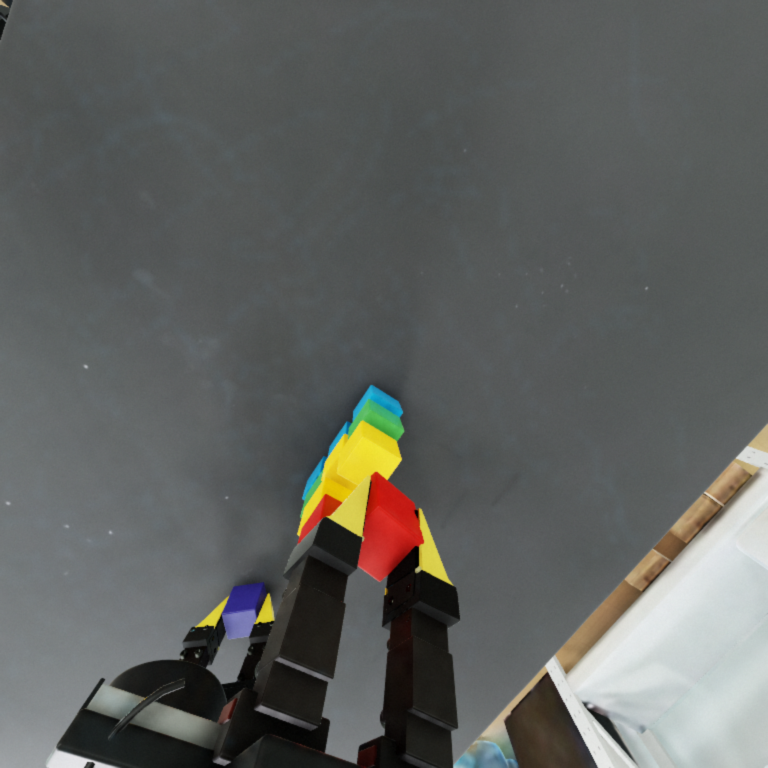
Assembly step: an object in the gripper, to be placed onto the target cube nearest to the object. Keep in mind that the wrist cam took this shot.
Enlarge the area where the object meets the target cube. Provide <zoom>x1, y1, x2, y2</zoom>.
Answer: <zoom>300, 380, 490, 570</zoom>
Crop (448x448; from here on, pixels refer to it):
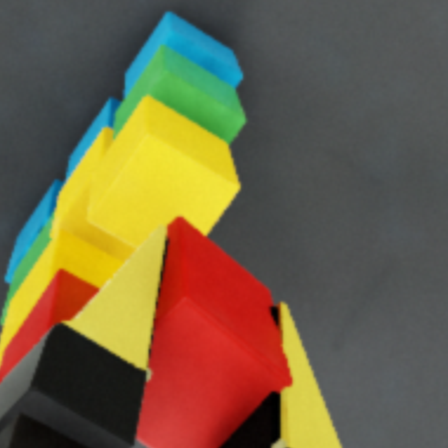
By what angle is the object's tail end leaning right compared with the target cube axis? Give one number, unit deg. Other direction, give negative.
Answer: -1
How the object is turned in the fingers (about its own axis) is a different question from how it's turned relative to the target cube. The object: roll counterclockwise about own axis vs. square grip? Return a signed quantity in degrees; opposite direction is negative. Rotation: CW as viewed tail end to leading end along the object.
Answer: -10
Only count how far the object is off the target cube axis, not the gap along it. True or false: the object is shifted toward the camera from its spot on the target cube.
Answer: False
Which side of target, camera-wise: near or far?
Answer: Far.
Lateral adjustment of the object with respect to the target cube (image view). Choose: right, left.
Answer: Left
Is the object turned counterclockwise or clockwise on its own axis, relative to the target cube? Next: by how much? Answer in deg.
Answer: 11° clockwise
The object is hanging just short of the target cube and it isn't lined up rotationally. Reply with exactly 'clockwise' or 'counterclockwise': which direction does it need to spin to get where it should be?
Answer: counterclockwise
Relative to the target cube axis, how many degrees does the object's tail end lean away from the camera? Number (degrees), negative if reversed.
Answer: 2
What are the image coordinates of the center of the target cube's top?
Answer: (163, 205)
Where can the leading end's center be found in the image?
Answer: (180, 294)
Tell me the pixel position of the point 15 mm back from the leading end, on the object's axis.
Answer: (183, 338)
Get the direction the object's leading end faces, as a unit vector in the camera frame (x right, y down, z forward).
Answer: [-0.07, -0.26, 0.96]
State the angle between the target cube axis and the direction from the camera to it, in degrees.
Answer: 28
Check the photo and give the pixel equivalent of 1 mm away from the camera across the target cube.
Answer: 3.5
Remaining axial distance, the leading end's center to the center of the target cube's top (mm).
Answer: 28.2 mm
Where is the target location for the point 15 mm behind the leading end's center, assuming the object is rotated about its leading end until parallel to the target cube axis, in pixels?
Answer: (183, 336)
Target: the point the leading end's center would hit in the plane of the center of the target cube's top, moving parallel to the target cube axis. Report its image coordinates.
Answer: (174, 230)
